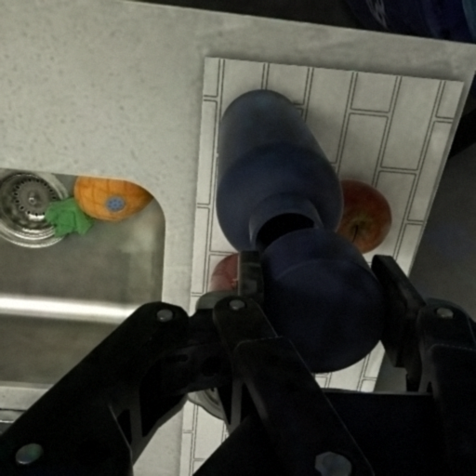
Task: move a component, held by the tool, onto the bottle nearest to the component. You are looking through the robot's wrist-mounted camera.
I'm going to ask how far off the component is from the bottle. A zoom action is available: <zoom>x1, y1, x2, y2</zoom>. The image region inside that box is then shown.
<zoom>130, 100, 390, 360</zoom>
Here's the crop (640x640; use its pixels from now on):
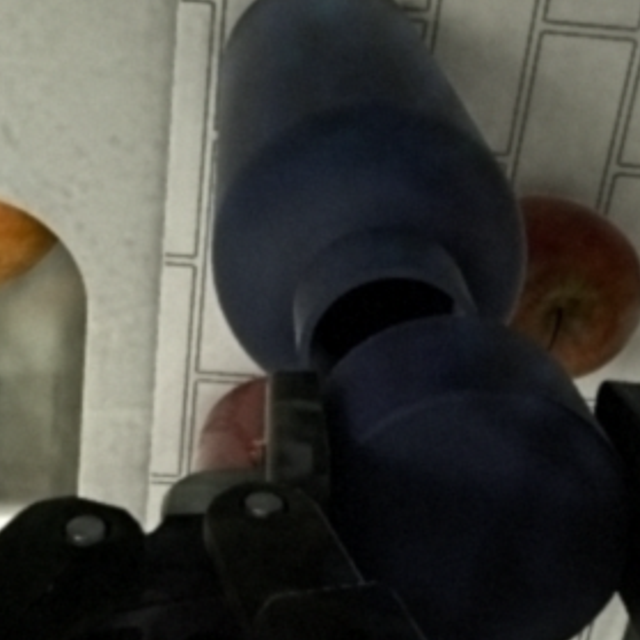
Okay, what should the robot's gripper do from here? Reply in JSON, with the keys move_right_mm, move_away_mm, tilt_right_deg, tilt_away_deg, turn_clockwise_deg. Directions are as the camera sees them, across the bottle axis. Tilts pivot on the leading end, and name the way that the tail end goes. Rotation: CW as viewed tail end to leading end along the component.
{"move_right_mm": -4.3, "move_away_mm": 11.7, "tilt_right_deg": 0, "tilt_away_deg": 6, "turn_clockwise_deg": 0}
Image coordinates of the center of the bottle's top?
[391, 353]
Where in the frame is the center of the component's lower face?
[442, 445]
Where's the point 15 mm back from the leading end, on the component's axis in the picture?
[458, 494]
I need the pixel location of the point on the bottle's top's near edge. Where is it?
[368, 270]
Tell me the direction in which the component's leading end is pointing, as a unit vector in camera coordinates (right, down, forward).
[0.00, -0.36, 0.93]
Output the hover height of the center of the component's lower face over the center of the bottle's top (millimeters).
53.6
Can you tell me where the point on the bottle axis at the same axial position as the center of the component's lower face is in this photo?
[432, 514]
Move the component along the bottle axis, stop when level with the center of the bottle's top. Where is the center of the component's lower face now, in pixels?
[399, 295]
